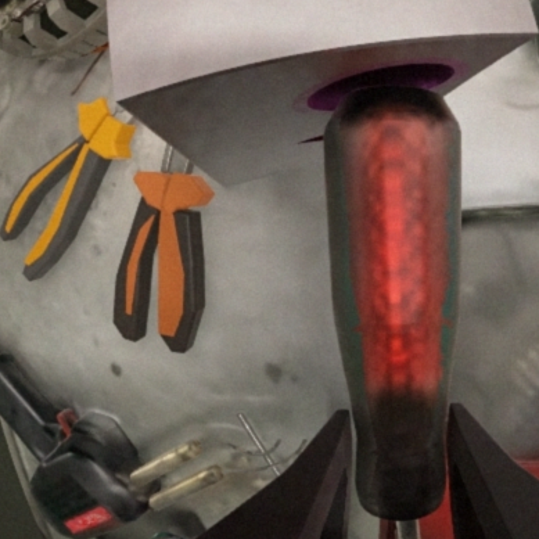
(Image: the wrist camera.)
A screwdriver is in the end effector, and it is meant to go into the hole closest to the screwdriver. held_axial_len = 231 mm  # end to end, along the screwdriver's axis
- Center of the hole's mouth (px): [380, 88]
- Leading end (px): [390, 94]
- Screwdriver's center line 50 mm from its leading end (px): [403, 317]
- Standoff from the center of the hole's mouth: 2.0 mm
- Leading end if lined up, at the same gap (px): [382, 96]
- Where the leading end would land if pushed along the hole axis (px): [388, 86]
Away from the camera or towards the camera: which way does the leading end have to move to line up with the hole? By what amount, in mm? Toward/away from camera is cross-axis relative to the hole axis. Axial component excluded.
Away, 0.3 mm
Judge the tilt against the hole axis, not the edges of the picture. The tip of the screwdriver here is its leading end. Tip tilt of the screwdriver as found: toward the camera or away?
As found, the tip is tilted 4° away from the camera.
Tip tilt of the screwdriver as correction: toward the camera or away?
As correction, the tip should be tilted 4° toward the camera.
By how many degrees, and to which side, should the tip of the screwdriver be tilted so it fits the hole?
9° to the left
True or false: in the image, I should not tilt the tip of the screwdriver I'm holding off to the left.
False
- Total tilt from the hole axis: 10 degrees
